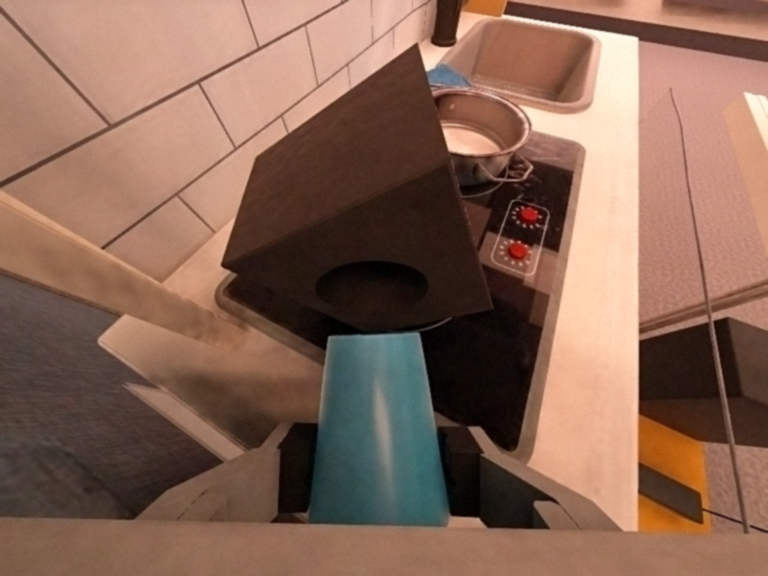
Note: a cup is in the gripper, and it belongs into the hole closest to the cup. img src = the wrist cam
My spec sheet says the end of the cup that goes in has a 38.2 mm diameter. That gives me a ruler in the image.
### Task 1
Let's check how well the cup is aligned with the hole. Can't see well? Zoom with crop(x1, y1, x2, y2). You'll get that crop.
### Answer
crop(130, 106, 600, 576)
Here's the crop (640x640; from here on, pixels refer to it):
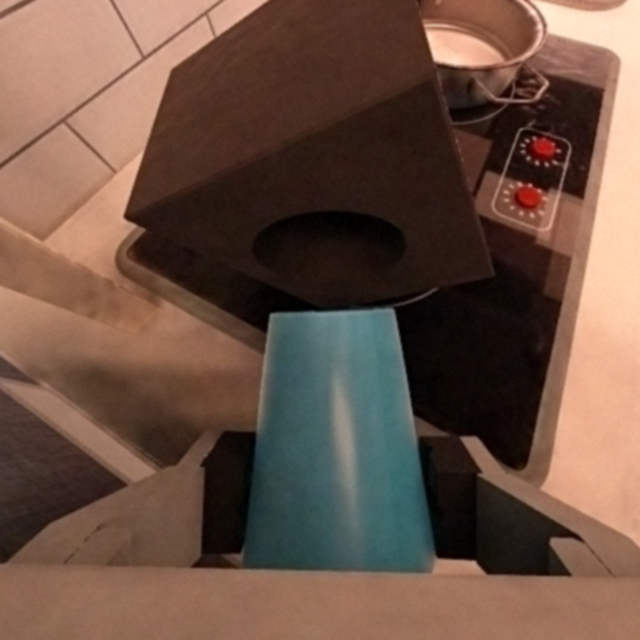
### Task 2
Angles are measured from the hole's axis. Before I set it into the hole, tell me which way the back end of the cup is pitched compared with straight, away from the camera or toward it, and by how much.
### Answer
Away from the camera by 17°
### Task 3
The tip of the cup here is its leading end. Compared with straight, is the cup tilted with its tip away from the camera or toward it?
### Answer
It's tilted with its tip toward the camera.
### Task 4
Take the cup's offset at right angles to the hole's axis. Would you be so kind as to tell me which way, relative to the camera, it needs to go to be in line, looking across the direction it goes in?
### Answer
Toward the camera
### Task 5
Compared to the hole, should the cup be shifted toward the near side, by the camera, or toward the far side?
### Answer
Toward the near side, 4.6 mm.
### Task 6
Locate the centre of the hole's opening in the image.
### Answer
(330, 253)
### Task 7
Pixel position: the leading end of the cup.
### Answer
(332, 310)
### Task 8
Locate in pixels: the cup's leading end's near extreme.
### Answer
(332, 311)
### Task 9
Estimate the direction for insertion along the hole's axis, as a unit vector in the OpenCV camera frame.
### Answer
[-0.05, -0.89, 0.46]
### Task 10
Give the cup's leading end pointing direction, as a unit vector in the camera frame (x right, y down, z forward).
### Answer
[-0.04, -0.98, 0.19]
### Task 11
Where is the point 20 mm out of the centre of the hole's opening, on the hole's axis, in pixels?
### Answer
(332, 328)
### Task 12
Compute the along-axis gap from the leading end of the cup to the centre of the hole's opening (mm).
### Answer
14.3
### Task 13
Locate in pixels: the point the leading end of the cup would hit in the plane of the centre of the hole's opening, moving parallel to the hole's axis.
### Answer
(331, 260)
